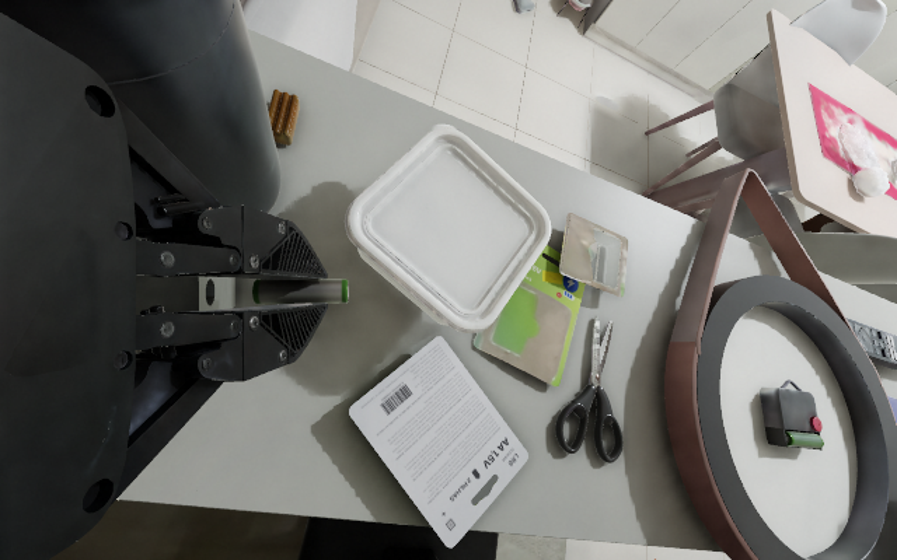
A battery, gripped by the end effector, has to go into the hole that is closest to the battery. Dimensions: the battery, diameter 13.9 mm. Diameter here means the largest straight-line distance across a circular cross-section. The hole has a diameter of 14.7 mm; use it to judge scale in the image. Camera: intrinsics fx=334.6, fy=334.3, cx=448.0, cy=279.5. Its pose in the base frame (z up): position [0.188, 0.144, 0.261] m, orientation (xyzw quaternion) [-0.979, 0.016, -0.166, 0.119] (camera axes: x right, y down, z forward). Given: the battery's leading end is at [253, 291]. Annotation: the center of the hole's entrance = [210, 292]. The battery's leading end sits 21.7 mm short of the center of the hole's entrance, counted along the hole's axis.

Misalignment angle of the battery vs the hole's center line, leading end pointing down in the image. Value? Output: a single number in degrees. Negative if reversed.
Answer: 0
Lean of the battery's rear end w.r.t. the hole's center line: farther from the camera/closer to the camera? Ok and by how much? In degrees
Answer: Closer, 4°
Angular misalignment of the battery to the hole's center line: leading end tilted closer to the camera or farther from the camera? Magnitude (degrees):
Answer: Farther, 4°
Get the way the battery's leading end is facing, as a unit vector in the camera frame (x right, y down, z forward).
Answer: [-0.97, 0.00, -0.26]
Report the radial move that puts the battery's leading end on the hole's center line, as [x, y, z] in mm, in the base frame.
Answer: [0.0, 0.8, -4.8]
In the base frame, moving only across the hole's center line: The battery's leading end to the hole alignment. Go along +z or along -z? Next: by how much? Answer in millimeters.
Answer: -z, 4.8 mm
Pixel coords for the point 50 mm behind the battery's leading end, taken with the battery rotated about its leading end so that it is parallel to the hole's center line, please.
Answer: [347, 291]
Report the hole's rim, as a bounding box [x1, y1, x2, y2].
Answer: [205, 278, 214, 306]
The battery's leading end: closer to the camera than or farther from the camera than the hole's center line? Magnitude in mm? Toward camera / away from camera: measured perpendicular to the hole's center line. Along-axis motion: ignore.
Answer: Unclear from this view: somewhere between 12.0 mm closer and 2.0 mm closer. A closer look or another angle would help.
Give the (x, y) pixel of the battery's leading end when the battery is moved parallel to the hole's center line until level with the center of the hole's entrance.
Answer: [207, 292]
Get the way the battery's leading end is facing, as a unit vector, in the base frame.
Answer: [-1.00, 0.01, -0.08]
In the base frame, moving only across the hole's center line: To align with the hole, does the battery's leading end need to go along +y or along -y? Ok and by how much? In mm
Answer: +y, 0.8 mm
